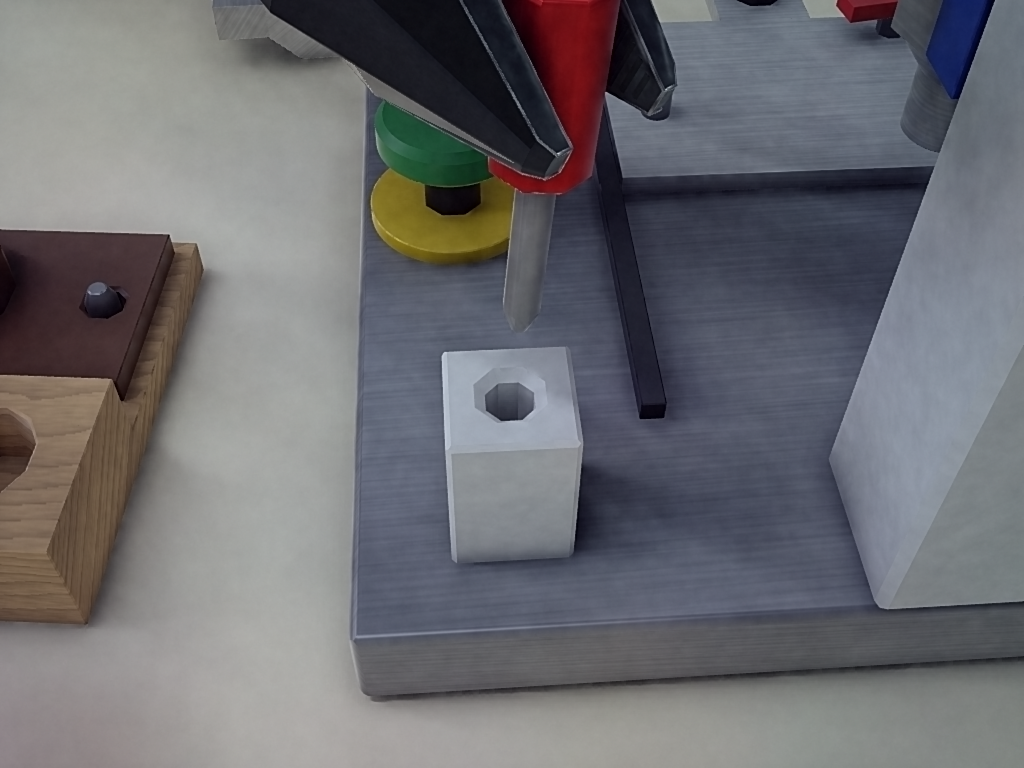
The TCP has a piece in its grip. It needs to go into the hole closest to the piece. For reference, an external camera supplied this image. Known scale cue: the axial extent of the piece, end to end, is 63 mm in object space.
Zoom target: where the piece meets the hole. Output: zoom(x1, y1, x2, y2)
zoom(350, 130, 690, 470)
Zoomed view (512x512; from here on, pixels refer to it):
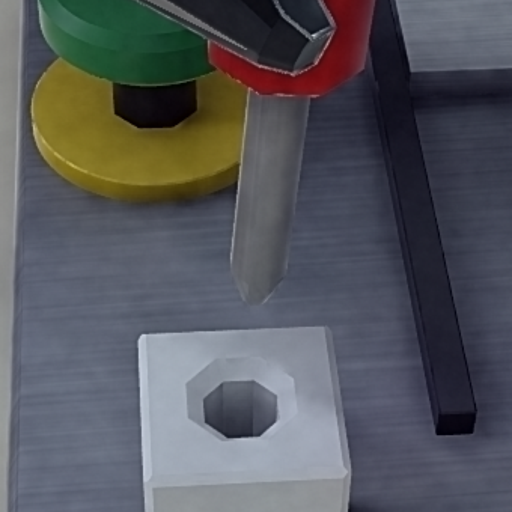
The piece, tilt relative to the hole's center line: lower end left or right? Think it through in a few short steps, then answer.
Lower end at (254, 299)
20 mm back along its center line: (271, 159)
If it were straight, that would be at (256, 164)
The difference has a component of 14.5 px right
At about 9.68 px/mm, that's 14.5 / 9.68 = 1.5 mm
Its top leans asin(1.5 / 20) = 4° that way, so its lower end points left
Final answer: Left
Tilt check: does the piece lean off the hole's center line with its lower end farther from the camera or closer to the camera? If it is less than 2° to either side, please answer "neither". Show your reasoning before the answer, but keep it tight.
If it were straight, the piece would be seen about 44° from end-on
It's seen about 47° from end-on
Its top leans 47 - 44 = 3° farther from the camera, so its lower end points closer to the camera
Final answer: Closer
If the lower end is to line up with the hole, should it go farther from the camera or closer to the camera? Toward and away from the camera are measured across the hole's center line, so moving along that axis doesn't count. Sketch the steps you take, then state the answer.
Lower end at (254, 299), hole at (241, 398)
Gap along the axis ≈ 16.1 mm
Pushed straight in, it lands at (252, 393)
Its miss has a component of 5.1 px farther from the camera
Scale that way ≈ 6.35 px/mm
Offset = 5.1 / 6.35 = 0.8 mm
Final answer: Closer
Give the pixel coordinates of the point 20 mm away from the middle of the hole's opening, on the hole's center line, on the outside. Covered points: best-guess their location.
(242, 279)
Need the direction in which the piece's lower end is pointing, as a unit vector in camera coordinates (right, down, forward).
[-0.08, 0.69, 0.72]
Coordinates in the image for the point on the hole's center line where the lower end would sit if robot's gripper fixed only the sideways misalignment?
(242, 304)
